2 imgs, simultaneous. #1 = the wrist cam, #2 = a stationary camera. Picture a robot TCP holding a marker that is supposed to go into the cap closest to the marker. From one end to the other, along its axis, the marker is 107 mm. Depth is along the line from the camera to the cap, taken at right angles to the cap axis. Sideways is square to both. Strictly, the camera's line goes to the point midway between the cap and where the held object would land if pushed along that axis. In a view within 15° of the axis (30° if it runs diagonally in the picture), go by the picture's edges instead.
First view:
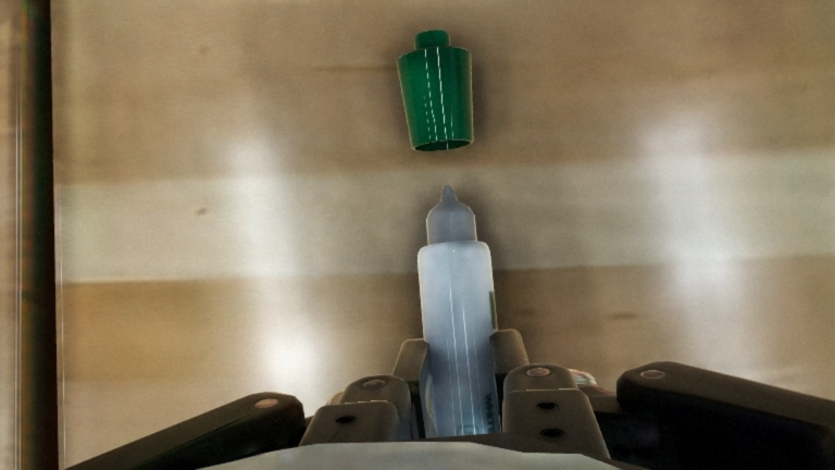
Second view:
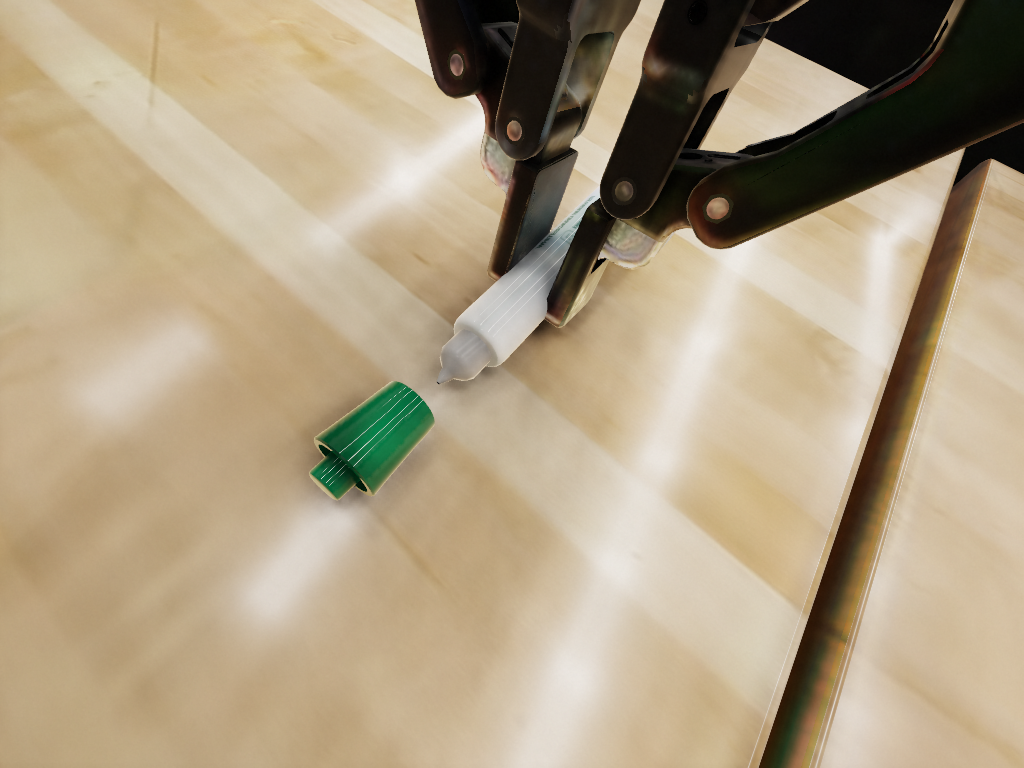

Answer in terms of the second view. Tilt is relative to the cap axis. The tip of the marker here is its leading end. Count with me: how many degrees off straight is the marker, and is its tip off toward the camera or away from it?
6 degrees, away from the camera.
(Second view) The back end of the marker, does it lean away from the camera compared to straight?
No
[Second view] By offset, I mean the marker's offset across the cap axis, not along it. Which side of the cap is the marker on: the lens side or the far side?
the far side
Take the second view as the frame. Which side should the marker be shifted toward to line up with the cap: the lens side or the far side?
the lens side
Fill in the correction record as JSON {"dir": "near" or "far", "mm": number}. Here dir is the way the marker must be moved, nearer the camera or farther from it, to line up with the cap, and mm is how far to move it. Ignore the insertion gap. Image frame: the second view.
{"dir": "near", "mm": 1.7}
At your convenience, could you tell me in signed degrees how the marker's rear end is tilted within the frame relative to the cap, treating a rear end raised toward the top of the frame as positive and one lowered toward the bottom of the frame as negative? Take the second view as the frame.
+2°
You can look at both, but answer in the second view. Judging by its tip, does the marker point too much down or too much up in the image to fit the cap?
down
